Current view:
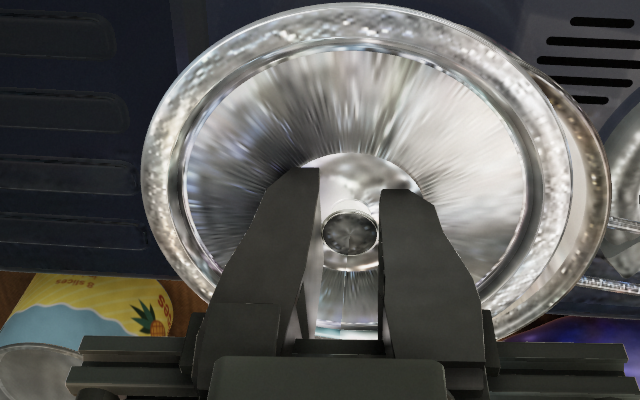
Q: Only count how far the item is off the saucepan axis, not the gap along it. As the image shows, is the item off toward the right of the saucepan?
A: No
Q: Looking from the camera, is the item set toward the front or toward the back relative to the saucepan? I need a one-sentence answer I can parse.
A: It is set toward the front.
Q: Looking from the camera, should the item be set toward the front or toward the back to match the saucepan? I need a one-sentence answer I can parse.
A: It should be set toward the back.
